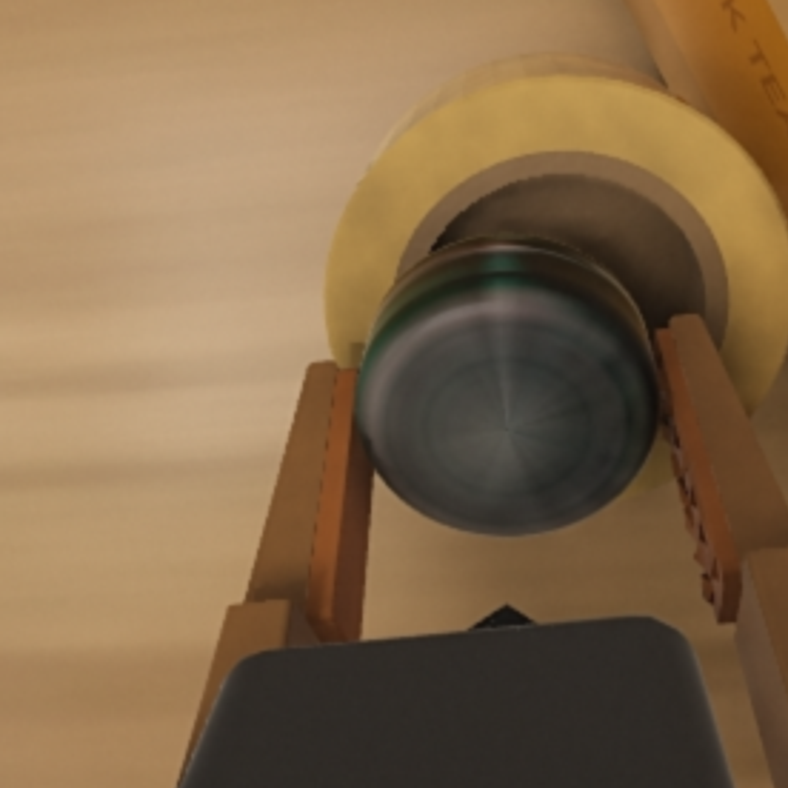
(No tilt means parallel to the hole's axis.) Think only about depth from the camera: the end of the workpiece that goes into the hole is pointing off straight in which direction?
Toward the camera
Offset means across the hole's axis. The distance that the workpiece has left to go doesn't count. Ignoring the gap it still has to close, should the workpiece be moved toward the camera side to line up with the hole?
Yes
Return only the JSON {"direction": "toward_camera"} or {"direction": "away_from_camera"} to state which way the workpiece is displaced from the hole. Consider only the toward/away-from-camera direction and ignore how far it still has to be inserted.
{"direction": "away_from_camera"}
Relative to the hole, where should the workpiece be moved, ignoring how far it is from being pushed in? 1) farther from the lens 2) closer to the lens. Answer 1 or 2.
2
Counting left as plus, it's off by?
8.6 mm
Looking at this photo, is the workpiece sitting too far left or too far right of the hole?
It's sitting too far left.
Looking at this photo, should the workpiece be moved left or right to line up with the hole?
It should be moved right.
